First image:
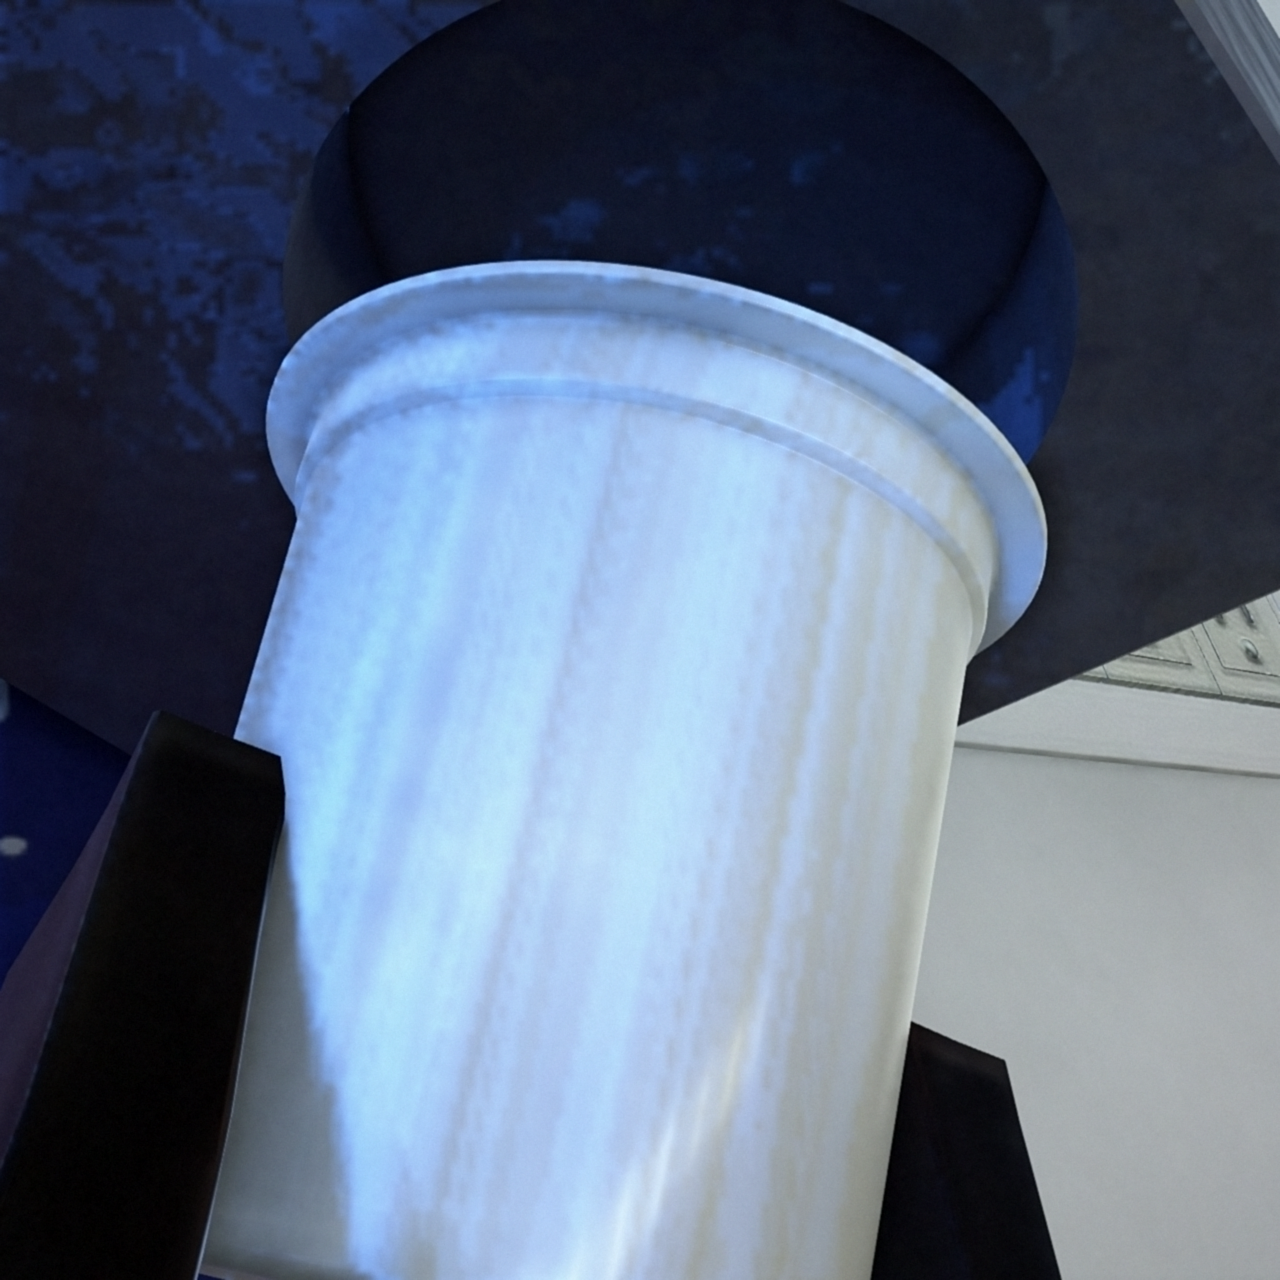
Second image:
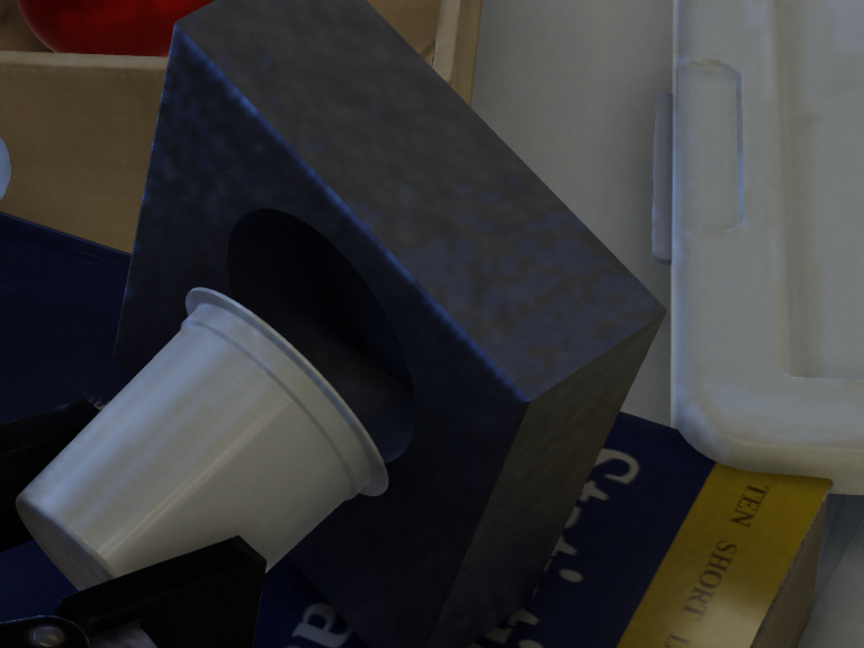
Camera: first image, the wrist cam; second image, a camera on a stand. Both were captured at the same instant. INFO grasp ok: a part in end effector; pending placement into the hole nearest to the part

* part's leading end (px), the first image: (648, 520)
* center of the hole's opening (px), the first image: (672, 357)
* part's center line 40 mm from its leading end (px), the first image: (495, 1186)
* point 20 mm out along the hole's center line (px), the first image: (646, 585)
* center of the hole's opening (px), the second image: (318, 337)
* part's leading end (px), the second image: (287, 391)
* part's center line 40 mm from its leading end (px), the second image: (120, 553)
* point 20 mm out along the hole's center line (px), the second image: (228, 393)
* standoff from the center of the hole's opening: 9.2 mm
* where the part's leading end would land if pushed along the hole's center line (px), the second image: (328, 365)
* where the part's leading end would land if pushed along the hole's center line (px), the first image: (659, 424)
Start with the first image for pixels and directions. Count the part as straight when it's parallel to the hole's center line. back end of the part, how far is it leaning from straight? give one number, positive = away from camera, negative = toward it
+15.5°
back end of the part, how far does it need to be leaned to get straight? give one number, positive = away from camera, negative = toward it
-15.5°
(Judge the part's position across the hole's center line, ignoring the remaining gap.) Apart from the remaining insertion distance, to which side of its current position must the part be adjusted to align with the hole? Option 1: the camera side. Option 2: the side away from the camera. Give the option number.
1
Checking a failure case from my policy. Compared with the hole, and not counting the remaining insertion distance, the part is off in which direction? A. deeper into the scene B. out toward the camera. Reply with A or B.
A
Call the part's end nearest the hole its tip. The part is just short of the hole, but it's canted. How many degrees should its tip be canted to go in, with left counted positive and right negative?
+5.4°
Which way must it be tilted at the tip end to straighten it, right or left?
left
